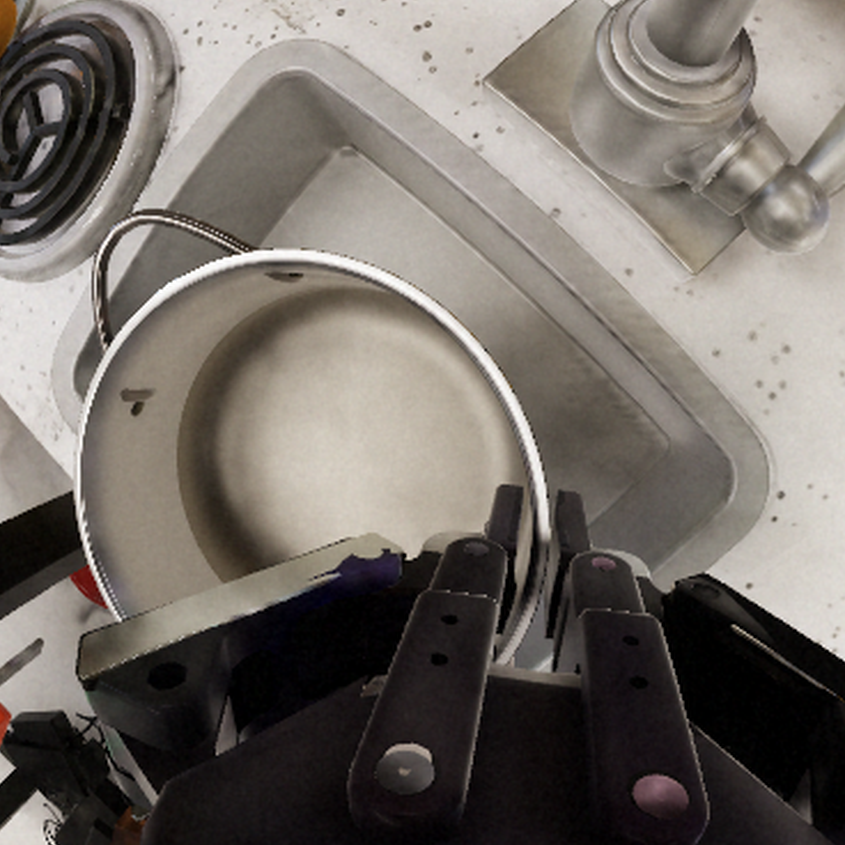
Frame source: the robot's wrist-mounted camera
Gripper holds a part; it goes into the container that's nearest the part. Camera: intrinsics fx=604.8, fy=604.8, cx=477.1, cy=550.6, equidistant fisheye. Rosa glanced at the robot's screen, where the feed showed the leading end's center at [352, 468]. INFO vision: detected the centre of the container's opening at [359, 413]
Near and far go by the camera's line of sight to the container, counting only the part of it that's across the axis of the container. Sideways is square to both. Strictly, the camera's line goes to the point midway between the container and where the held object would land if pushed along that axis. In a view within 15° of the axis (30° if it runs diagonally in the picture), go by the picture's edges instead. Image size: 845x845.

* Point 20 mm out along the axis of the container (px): [340, 422]
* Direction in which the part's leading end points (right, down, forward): [0.12, -0.34, 0.93]
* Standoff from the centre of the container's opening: 14.9 mm
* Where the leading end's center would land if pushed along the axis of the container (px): [365, 459]
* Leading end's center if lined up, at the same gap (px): [345, 419]
